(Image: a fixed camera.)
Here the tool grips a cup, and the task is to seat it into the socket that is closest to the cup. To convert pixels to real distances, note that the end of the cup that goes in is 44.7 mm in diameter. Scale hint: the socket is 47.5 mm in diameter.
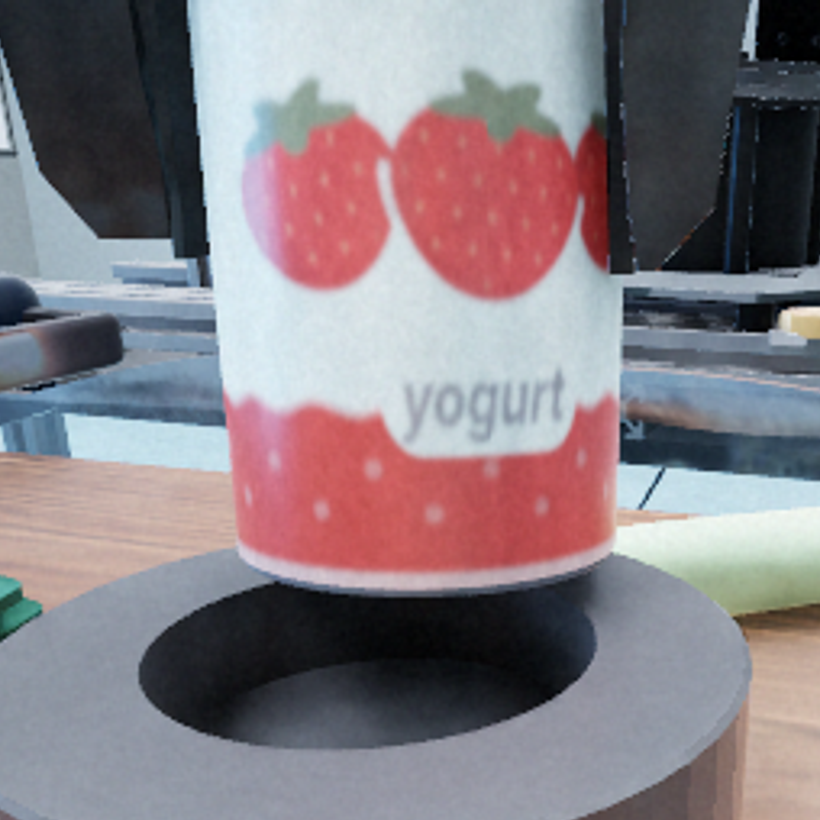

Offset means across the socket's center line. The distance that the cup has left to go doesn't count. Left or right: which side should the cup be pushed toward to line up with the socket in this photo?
left
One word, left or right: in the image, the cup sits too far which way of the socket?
right
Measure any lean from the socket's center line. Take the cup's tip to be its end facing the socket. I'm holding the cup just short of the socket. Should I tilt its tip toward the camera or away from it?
Away from the camera.
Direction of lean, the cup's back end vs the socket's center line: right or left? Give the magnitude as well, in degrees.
right, 1°
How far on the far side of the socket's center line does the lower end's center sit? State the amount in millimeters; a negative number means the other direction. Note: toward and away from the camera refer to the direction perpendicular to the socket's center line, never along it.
17
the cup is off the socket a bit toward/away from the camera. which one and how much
away, 17 mm
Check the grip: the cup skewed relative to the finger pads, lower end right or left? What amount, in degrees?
0°
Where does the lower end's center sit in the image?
(432, 547)
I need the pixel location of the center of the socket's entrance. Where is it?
(376, 641)
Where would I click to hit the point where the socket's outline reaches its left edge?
(142, 656)
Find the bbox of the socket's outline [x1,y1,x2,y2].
[138, 566, 595, 749]
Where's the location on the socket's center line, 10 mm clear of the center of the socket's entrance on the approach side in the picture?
(369, 553)
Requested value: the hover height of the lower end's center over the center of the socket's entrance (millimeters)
5 mm
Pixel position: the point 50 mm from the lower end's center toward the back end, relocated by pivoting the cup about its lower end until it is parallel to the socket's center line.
(407, 91)
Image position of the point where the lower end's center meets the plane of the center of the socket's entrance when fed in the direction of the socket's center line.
(434, 582)
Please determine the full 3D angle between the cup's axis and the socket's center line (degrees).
5°
